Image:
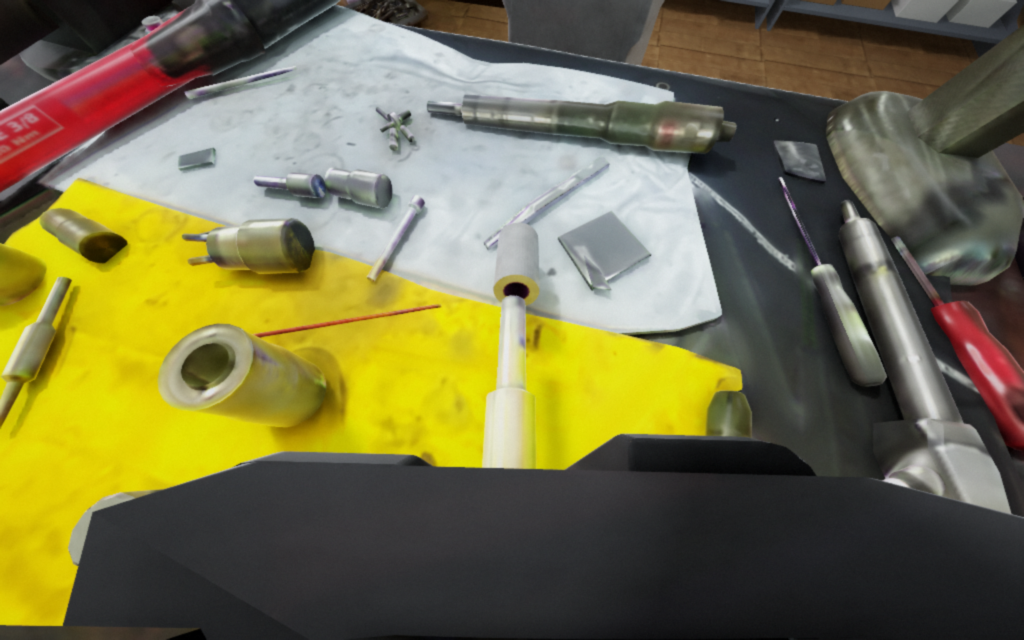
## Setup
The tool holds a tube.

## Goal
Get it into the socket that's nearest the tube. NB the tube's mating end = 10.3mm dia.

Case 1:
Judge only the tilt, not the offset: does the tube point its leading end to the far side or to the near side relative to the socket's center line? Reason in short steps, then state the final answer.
Leading end at (513, 301)
50 mm back along its center line: (510, 423)
If it were straight, that would be at (508, 415)
The difference has a component of 10.1 px to the far side
At about 1.23 px/mm, that's 10.1 / 1.23 = 8.2 mm
Its rear end leans asin(8.2 / 50) = 9° that way, so its leading end points to the near side
So: Near side
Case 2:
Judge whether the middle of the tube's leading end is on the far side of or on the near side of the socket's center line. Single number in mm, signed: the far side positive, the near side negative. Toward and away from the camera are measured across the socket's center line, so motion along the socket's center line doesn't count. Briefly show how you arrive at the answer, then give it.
Leading end at (513, 301), socket at (516, 291)
Gap along the axis ≈ 10.7 mm
Pushed straight in, it lands at (514, 283)
Its miss has a component of 8.0 px to the near side
Scale that way ≈ 1.61 px/mm
Offset = 8.0 / 1.61 = 5.0 mm
So: -5.0
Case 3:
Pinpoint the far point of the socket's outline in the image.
(515, 300)
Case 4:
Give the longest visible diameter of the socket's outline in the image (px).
24
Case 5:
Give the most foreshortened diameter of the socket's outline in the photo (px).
17
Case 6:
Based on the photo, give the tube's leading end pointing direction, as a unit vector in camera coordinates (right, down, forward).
[0.02, -0.86, 0.51]
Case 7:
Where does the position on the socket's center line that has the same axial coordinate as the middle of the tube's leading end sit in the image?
(515, 309)
